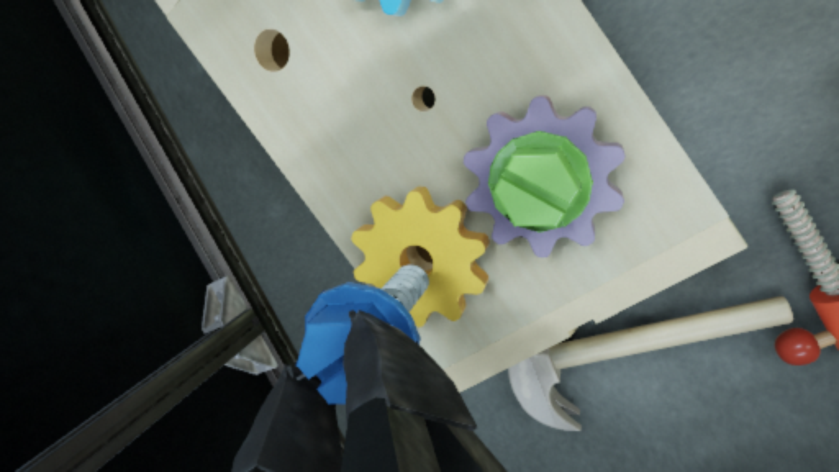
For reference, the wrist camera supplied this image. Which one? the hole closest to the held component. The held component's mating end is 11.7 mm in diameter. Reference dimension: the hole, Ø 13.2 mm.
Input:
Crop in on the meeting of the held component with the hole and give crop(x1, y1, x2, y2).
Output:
crop(350, 200, 520, 370)
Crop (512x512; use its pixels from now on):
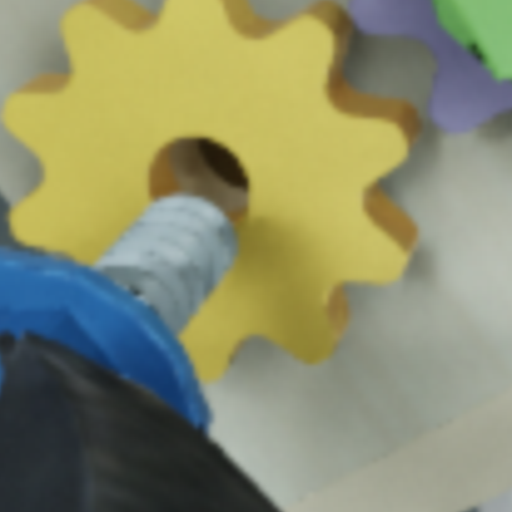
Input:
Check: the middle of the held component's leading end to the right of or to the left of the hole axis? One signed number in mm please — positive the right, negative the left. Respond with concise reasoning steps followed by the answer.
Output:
Leading end at (196, 236), hole at (197, 186)
Gap along the axis ≈ 16.7 mm
Pushed straight in, it lands at (238, 186)
Its miss has a component of 41.2 px to the right
Scale that way ≈ 7.75 px/mm
Offset = 41.2 / 7.75 = 5.3 mm
So: 5.3
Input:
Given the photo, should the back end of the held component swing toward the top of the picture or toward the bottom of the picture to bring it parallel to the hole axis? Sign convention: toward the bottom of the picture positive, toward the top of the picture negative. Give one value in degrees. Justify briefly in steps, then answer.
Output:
Leading end at (196, 236)
30 mm back along its center line: (99, 352)
If it were straight, that would be at (100, 349)
The difference has a component of 3.1 px toward the bottom of the picture
At about 9.14 px/mm, that's 3.1 / 9.14 = 0.3 mm
Its back end leans asin(0.3 / 30) = 1° that way, so its leading end points toward the top of the picture
So: -1
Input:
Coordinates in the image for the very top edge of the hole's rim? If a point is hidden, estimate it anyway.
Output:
(197, 136)
